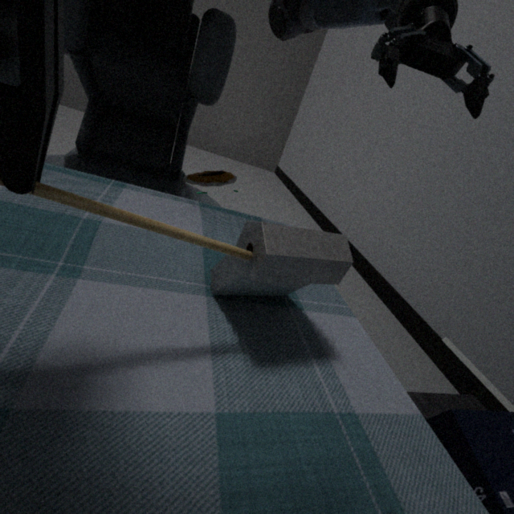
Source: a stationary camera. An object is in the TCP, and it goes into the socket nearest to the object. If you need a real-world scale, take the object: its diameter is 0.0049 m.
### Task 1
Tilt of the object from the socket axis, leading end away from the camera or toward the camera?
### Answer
away
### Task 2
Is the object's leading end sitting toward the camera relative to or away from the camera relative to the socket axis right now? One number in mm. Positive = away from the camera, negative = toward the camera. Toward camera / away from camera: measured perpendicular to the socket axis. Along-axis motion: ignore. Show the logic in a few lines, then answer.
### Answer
Leading end at [250, 256], socket at [249, 249]
Gap along the axis ≈ 0.4 mm
Pushed straight in, it lands at [251, 256]
Its miss has a component of 2.2 px toward the camera
Scale that way ≈ 0.91 px/mm
Offset = 2.2 / 0.91 = 2.4 mm
=> -2.4
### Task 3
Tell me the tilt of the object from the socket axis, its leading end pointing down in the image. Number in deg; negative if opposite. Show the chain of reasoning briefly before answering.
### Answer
Leading end at [250, 256]
50 mm back along its center line: [156, 226]
If it were straight, that would be at [151, 247]
The difference has a component of 21.3 px up in the image
At about 2.28 px/mm, that's 21.3 / 2.28 = 9.3 mm
Its back end leans asin(9.3 / 50) = 11° that way, so its leading end points down in the image
=> 11
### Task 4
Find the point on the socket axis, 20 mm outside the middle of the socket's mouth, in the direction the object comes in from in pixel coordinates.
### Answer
[214, 246]
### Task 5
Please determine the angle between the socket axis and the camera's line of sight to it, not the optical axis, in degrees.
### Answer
61
